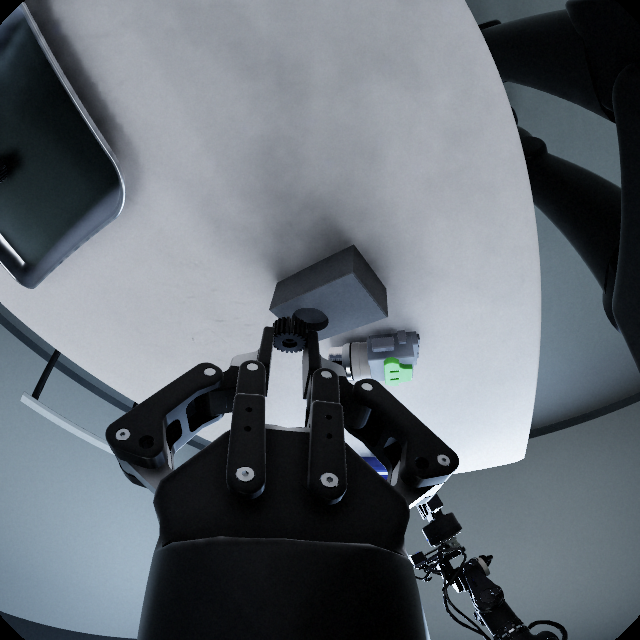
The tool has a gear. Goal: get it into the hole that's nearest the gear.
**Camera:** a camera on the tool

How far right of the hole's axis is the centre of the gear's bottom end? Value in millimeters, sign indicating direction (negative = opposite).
-10.9

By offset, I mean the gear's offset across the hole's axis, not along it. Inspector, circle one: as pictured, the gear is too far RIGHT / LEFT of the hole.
Left

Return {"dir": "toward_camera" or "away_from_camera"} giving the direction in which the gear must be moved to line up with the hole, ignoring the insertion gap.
{"dir": "away_from_camera"}

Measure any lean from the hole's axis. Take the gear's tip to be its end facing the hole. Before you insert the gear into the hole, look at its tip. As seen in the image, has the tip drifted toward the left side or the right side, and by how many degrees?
The left side, 6 degrees

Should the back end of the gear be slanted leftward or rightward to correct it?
It should be slanted leftward.

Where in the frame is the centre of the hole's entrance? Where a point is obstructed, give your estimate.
(310, 320)

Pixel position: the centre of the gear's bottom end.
(290, 327)

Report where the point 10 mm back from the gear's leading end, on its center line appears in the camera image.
(289, 340)

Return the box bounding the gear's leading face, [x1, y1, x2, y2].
[272, 315, 308, 337]

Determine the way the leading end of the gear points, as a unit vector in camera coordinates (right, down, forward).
[0.01, -0.78, 0.63]

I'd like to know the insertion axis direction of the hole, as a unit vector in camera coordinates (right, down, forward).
[0.10, -0.76, 0.64]

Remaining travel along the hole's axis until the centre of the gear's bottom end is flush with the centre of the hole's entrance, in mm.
10.4 mm

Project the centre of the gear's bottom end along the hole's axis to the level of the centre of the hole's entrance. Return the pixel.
(293, 313)
